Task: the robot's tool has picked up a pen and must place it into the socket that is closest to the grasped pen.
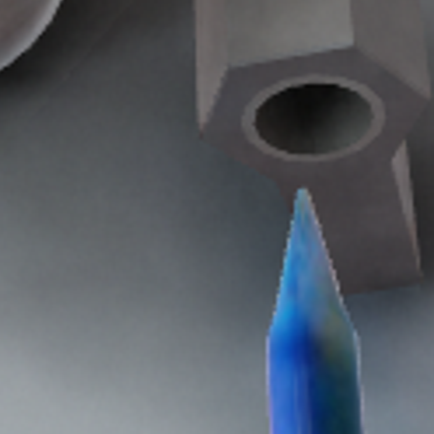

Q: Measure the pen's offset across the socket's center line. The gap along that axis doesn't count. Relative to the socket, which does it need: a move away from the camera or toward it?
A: away
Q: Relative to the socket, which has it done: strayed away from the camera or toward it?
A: toward
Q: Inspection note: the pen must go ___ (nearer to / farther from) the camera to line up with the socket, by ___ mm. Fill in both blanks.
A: Farther from, 2 mm
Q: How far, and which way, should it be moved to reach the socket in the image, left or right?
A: 2 mm right
